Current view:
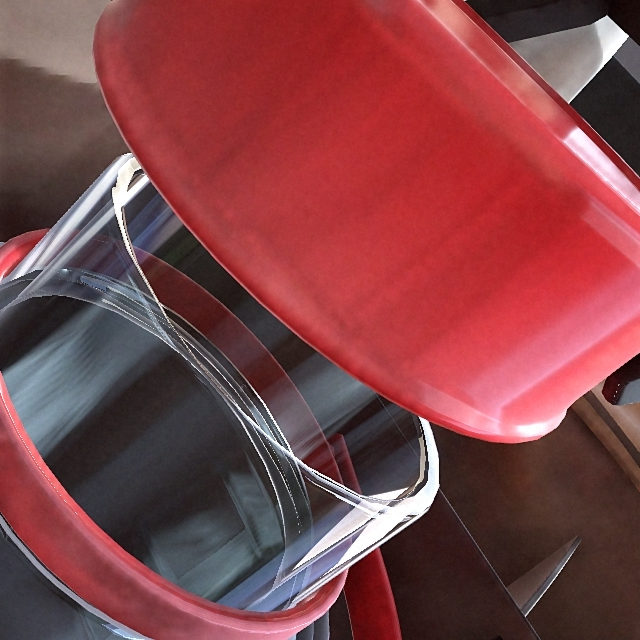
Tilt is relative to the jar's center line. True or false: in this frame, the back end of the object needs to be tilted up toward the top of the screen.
False
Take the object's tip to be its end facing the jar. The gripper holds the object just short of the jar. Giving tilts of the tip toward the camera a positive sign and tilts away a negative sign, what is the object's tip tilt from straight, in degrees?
-9°
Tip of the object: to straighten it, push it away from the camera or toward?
Toward
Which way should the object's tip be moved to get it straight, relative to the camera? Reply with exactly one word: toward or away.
toward
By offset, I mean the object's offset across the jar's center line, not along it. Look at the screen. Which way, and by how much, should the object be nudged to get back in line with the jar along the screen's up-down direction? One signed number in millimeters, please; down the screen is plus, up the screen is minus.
+9.0 mm
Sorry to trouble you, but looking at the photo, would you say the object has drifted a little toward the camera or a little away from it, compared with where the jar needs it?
toward
